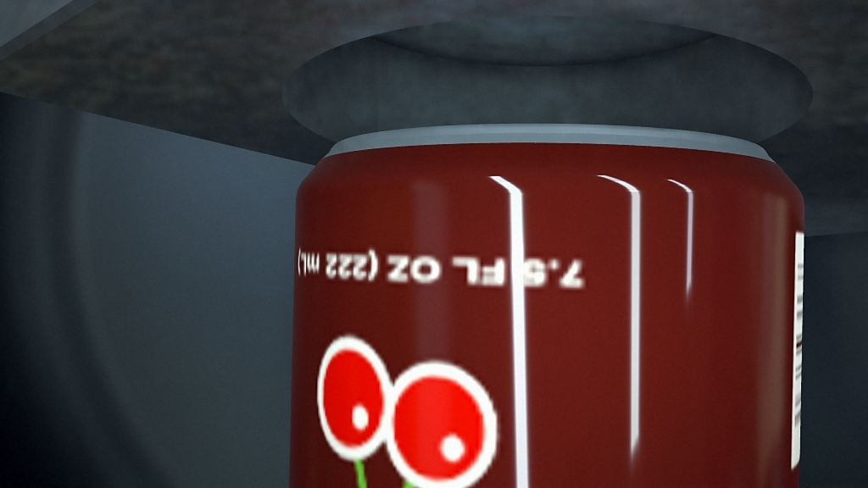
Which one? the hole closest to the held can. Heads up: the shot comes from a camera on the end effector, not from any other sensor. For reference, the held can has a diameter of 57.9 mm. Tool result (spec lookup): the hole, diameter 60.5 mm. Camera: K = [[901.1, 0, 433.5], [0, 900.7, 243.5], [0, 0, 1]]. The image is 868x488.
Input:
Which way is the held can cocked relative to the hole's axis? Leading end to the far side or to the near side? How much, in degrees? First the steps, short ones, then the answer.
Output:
If it were straight, the held can would be seen about 76° from end-on
It's seen about 84° from end-on
Its tail end leans 84 - 76 = 8° to the far side, so its leading end points to the near side
So: Near side, 8 deg

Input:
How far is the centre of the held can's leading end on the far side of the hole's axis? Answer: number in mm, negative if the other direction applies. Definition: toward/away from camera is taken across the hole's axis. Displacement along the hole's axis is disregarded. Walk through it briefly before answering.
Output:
Leading end at (542, 152), hole at (538, 116)
Gap along the axis ≈ 4.4 mm
Pushed straight in, it lands at (543, 116)
Its miss has a component of 0.7 px to the far side
Scale that way ≈ 2.4 px/mm
Offset = 0.7 / 2.4 = 0.3 mm
So: 0.3

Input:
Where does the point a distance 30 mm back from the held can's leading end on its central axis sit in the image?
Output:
(537, 404)

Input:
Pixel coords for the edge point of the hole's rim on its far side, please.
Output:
(538, 173)

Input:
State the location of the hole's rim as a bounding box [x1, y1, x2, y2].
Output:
[284, 16, 811, 173]

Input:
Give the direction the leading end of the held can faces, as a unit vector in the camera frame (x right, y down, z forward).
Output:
[0.02, -1.00, 0.01]

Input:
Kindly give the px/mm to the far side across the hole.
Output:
2.4

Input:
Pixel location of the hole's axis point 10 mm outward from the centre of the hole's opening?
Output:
(536, 198)

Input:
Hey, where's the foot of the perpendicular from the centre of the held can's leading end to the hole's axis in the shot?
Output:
(537, 151)

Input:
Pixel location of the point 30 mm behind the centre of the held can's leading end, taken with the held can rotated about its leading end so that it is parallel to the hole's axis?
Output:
(538, 408)
